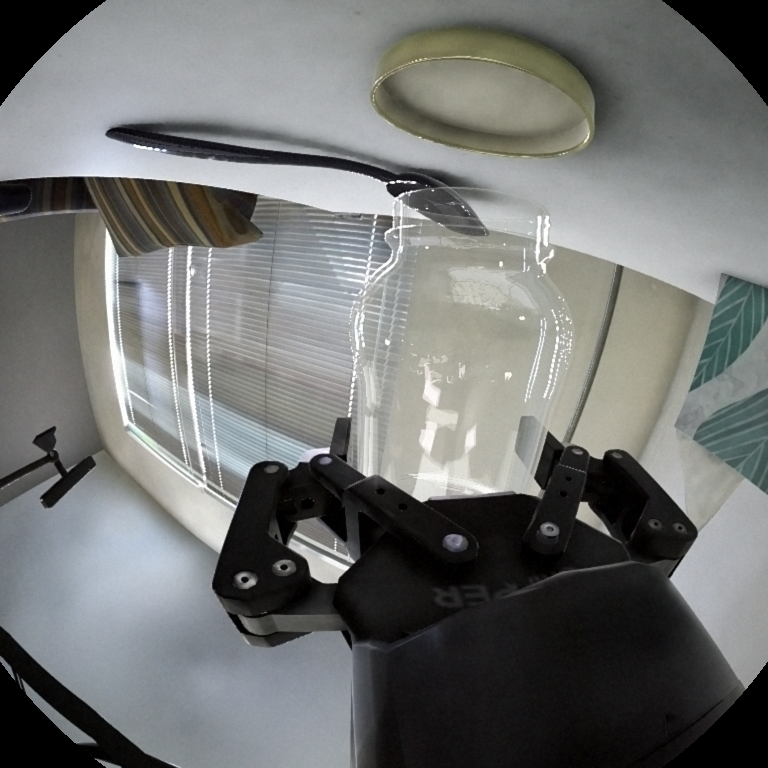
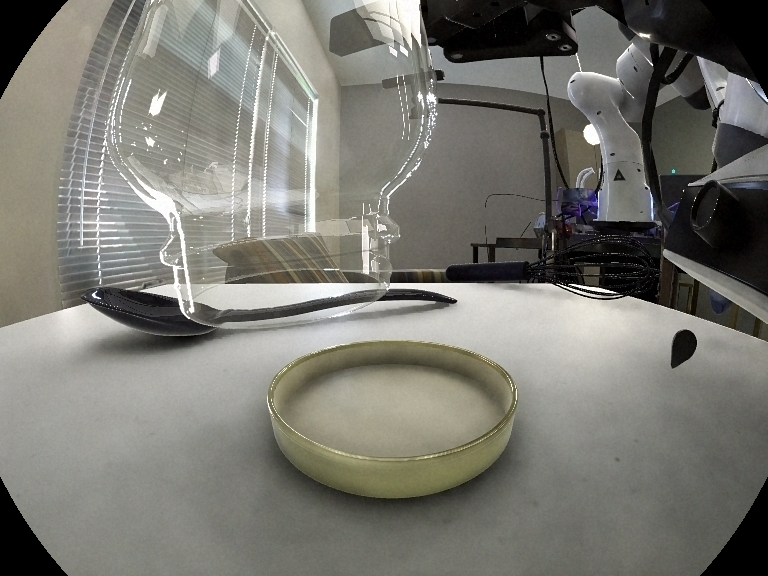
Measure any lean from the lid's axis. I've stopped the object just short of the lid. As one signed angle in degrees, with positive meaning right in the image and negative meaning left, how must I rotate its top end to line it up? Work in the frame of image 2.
2°

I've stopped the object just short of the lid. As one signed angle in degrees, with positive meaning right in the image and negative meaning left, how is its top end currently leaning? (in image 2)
-2°

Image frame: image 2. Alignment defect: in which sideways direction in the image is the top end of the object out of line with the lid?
Left

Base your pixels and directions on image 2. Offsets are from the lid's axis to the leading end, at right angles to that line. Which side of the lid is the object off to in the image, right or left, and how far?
Left, 28.2 mm

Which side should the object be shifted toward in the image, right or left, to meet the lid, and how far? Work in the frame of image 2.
Right, 28.2 mm

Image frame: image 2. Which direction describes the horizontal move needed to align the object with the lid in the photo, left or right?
Right

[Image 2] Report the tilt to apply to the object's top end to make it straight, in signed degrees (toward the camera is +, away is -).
-6°

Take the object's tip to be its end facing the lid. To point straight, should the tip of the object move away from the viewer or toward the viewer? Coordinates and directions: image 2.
toward

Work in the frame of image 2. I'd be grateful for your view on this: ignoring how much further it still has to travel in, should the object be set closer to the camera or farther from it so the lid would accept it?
closer
